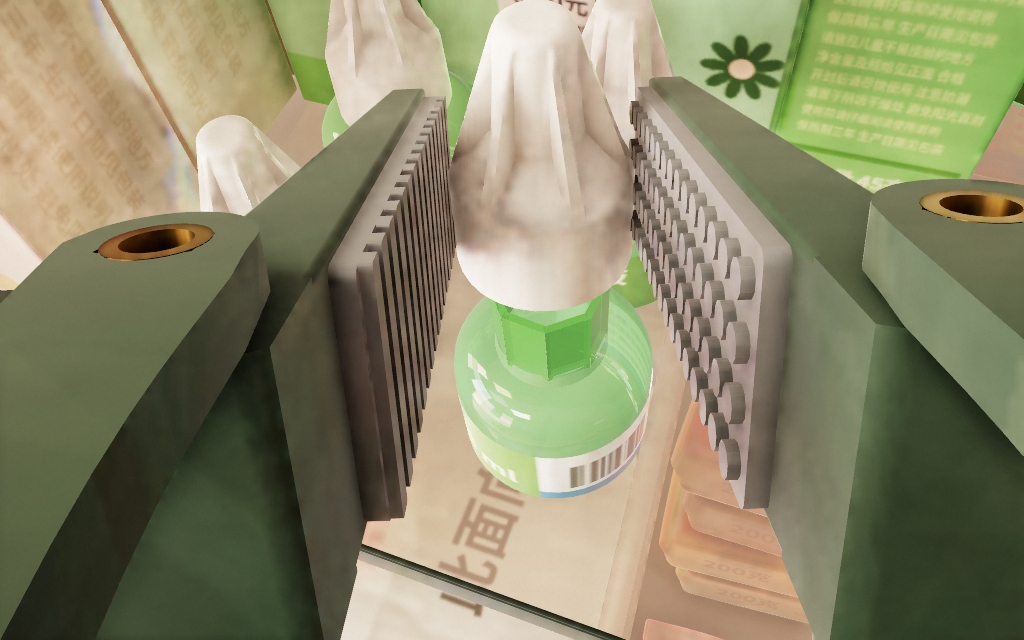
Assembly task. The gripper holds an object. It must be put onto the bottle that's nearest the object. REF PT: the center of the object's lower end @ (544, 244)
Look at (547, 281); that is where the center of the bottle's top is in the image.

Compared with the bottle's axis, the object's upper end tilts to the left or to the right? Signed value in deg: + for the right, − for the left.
1
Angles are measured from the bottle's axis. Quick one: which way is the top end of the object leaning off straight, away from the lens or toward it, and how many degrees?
Away from the lens, 5°
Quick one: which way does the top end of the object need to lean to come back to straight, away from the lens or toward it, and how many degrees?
Toward the lens, 5°
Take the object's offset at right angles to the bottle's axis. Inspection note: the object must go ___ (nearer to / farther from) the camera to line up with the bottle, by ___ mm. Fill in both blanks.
Farther from, 5.4 mm
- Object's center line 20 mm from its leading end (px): (539, 143)
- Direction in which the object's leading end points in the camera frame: [0.06, 0.61, 0.79]
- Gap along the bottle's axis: 17.3 mm
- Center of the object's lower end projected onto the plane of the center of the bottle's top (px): (548, 306)
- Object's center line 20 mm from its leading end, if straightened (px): (538, 152)
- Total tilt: 5°
